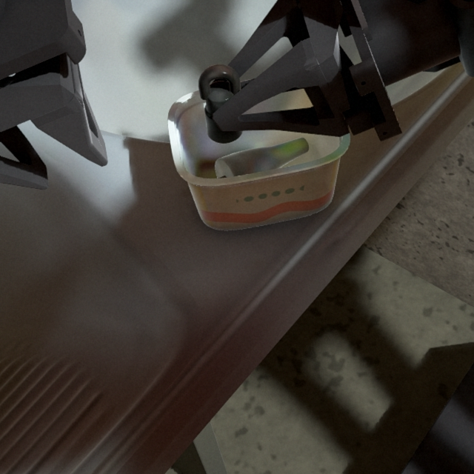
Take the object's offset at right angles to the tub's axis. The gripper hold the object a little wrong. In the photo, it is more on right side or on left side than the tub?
Left side

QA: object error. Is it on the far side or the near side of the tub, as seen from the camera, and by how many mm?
Near side, 5 mm

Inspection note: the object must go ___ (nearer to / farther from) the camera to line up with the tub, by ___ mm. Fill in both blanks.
Farther from, 5 mm
